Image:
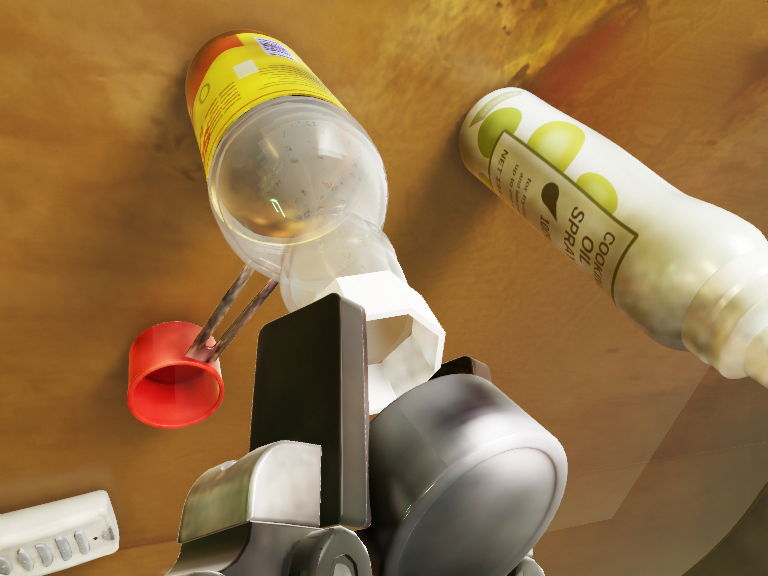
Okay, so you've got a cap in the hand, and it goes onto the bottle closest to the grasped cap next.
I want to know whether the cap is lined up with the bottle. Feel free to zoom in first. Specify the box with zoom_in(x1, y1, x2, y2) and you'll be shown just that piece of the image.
zoom_in(130, 156, 550, 576)
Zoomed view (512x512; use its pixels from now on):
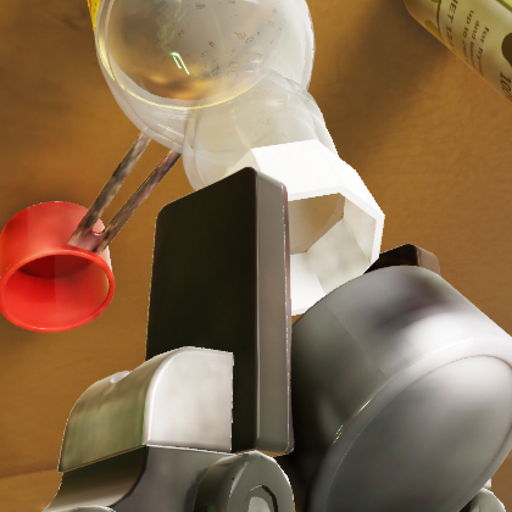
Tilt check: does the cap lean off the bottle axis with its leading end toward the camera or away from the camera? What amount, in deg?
2 deg away
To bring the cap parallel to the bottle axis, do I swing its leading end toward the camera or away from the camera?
toward
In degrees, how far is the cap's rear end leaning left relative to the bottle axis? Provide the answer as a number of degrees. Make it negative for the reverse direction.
-12
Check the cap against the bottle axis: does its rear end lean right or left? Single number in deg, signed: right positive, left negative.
+12
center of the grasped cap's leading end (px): [357, 367]
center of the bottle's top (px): [304, 256]
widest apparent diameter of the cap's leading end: 250 px
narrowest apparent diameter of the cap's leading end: 146 px
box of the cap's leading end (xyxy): [245, 263, 454, 464]
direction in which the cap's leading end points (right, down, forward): [-0.49, -0.43, 0.76]
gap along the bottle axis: 24.3 mm
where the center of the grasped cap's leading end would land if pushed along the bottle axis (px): [304, 255]
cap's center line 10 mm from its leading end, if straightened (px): [384, 426]
